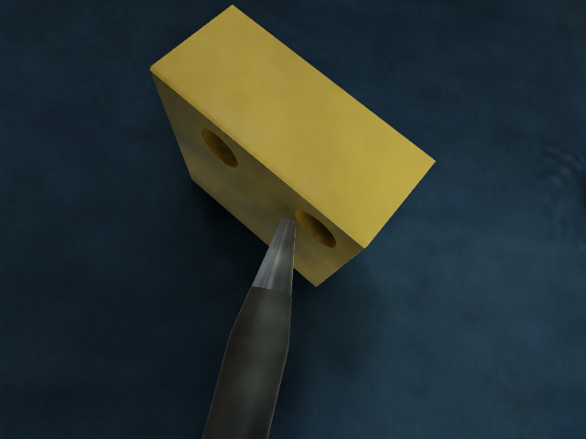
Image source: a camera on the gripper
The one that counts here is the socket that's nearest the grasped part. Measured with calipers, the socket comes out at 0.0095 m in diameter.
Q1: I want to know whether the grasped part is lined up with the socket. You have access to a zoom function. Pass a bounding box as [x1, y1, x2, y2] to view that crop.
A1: [30, 100, 350, 420]
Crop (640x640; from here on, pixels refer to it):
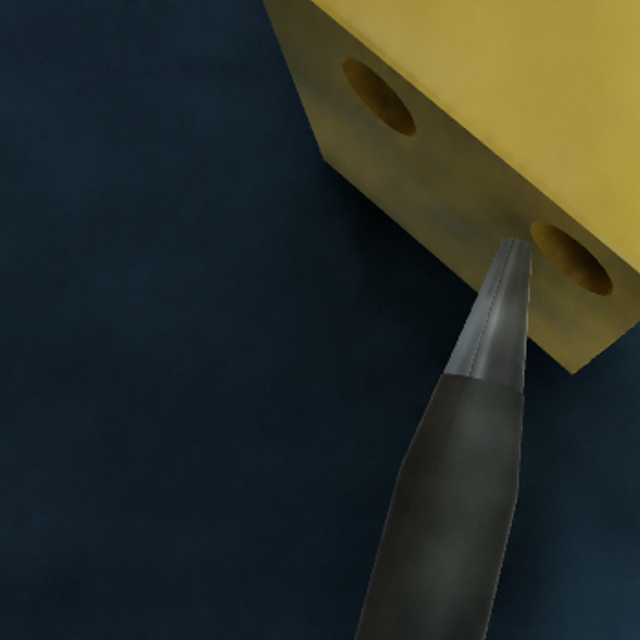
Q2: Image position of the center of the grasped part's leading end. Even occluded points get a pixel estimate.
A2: (517, 243)
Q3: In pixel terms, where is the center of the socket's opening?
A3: (570, 259)
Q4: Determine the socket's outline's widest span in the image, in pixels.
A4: 106
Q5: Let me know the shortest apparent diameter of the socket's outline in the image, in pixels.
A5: 34
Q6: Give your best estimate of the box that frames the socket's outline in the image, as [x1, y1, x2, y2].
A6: [530, 221, 613, 295]
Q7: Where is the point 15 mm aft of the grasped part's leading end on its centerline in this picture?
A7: (476, 408)
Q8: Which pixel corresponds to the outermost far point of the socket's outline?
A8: (559, 270)
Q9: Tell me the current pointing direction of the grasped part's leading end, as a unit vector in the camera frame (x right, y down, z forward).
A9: [0.22, -0.92, 0.32]
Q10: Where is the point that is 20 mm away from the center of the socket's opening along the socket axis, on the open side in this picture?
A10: (417, 433)
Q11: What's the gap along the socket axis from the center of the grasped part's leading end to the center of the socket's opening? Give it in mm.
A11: 2 mm
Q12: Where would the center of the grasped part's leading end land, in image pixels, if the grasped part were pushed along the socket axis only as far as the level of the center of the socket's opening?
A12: (531, 228)
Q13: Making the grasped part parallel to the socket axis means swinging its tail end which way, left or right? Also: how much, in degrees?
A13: 27° left
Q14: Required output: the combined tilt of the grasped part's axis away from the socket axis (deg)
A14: 27
